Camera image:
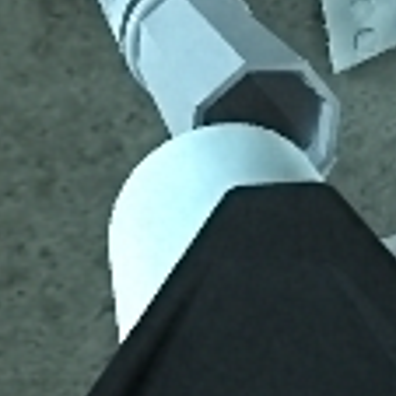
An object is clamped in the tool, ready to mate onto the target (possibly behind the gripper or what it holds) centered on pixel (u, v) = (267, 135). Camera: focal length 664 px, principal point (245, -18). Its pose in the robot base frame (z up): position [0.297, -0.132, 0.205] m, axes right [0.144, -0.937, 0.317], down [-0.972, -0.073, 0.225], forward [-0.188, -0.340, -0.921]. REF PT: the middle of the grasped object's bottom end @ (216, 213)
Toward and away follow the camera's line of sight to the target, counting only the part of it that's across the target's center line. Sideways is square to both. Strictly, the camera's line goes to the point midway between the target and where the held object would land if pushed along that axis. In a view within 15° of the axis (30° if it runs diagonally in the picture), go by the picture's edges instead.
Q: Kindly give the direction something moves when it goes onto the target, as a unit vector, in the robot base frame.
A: [0.00, 0.00, -1.00]
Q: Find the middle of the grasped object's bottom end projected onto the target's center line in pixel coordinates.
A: (278, 149)
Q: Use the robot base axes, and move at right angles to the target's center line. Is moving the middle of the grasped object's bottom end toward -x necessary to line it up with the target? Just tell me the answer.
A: No
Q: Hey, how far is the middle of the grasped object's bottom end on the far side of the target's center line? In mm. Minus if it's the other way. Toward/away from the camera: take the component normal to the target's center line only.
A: 2.9
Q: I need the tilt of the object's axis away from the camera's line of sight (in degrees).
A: 38°
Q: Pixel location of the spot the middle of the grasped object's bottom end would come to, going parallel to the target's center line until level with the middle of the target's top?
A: (207, 197)
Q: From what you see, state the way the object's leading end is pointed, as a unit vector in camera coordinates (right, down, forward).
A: [-0.27, -0.28, 0.92]
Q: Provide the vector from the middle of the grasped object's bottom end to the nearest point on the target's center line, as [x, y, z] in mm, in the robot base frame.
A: [9.6, -7.8, 0.0]
